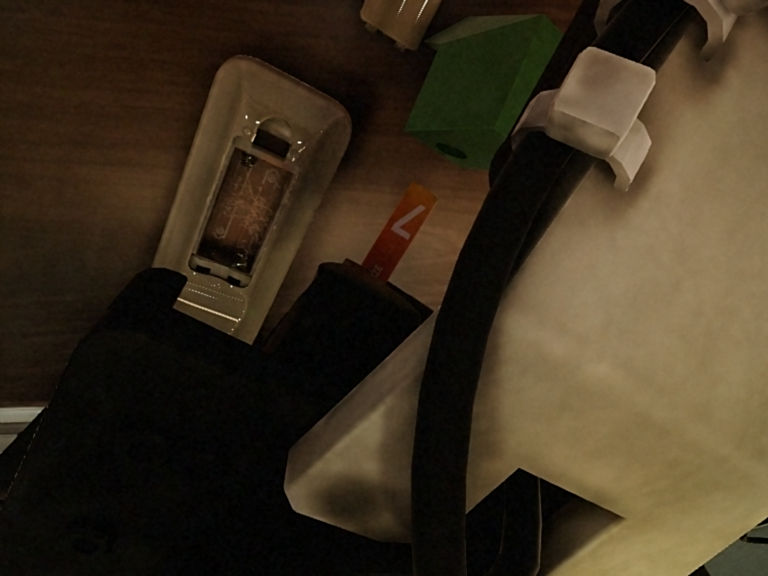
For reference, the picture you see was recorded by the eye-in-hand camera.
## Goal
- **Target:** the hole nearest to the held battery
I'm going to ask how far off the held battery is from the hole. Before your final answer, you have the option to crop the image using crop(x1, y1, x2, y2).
crop(310, 120, 520, 330)
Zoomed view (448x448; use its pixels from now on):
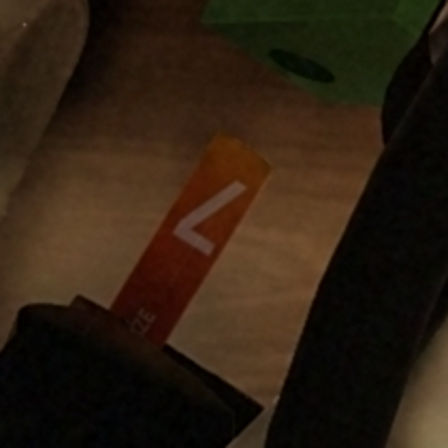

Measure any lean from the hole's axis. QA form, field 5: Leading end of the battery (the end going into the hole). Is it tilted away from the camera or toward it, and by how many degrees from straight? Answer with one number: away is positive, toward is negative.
-3°

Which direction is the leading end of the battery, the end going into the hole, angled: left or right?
right

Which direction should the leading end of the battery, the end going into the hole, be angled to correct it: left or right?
left
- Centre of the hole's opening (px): [301, 66]
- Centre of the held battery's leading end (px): [246, 149]
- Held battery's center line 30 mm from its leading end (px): [141, 319]
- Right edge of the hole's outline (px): [334, 80]
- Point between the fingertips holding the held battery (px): [105, 362]
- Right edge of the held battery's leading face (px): [275, 167]
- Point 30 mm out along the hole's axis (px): [221, 250]
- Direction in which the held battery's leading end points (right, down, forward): [0.53, -0.84, -0.12]
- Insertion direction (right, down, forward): [0.40, -0.92, -0.06]

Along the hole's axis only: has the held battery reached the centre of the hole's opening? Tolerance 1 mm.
No
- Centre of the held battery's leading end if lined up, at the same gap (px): [261, 158]
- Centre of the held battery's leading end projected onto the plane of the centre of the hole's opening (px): [286, 56]
